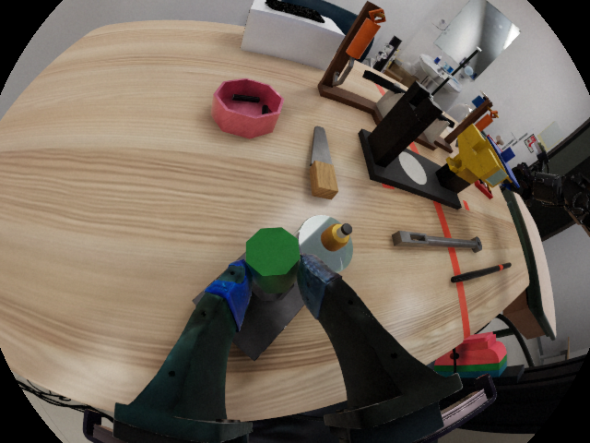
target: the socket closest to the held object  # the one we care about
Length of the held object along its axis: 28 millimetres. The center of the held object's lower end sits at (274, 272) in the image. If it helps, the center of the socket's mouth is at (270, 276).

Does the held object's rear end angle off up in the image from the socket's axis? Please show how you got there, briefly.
Leading end at (274, 272)
20 mm back along its center line: (273, 257)
If it were straight, that would be at (286, 264)
The difference has a component of 5.9 px up in the image
At about 2.02 px/mm, that's 5.9 / 2.02 = 2.9 mm
Its rear end leans asin(2.9 / 20) = 8° that way, so its leading end points down in the image
Answer: yes
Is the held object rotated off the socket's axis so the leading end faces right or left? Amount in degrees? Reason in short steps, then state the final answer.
Leading end at (274, 272)
20 mm back along its center line: (273, 257)
If it were straight, that would be at (286, 264)
The difference has a component of 12.4 px left
At about 2.03 px/mm, that's 12.4 / 2.03 = 6.1 mm
Its rear end leans asin(6.1 / 20) = 18° that way, so its leading end points right
Answer: 18° right
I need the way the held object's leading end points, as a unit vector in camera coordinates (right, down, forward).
[-0.04, 0.57, 0.82]
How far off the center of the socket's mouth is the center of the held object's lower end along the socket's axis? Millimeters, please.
9.4 mm
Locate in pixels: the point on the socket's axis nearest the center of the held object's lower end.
(274, 273)
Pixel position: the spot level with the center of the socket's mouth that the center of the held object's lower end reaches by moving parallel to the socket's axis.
(270, 276)
